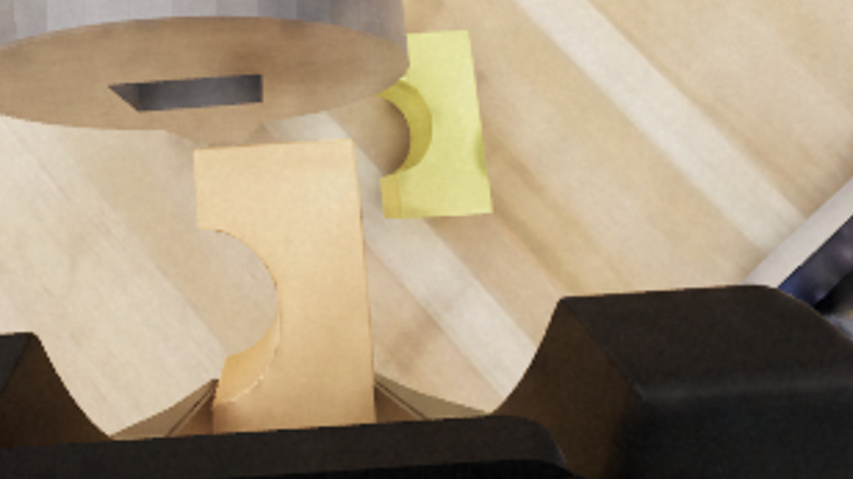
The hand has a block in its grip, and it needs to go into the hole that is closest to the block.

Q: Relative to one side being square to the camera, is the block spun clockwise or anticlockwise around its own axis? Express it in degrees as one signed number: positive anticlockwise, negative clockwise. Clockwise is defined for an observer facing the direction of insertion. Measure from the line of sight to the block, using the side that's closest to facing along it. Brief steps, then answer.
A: Across its leading end, its midline runs from [202, 151] to [346, 140]
Square to the camera, that would run from [202, 151] to [346, 140]
So it's rolled about 0°
Answer: 0

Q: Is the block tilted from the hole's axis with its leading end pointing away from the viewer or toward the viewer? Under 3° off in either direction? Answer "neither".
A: toward

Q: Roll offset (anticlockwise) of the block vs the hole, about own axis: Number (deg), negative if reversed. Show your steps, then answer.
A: Across its leading end, its midline runs from [202, 151] to [346, 140]
Matched to the hole, that would run from [201, 150] to [345, 140]
So it's rolled about 1° anticlockwise
Answer: 1

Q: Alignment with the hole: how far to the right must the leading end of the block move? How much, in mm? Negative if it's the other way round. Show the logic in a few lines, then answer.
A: Leading end at [273, 145], hole at [193, 95]
Gap along the axis ≈ 17.1 mm
Pushed straight in, it lands at [269, 83]
Its miss has a component of 76.4 px to the right
Scale that way ≈ 3.61 px/mm
Offset = 76.4 / 3.61 = 21.2 mm
Answer: -21.2

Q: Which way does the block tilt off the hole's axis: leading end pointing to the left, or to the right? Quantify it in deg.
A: 0°

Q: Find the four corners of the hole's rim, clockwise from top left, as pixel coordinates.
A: [105, 84], [262, 73], [262, 103], [138, 112]

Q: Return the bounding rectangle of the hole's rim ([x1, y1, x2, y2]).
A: [105, 73, 262, 112]

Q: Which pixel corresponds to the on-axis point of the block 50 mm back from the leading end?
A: [287, 337]
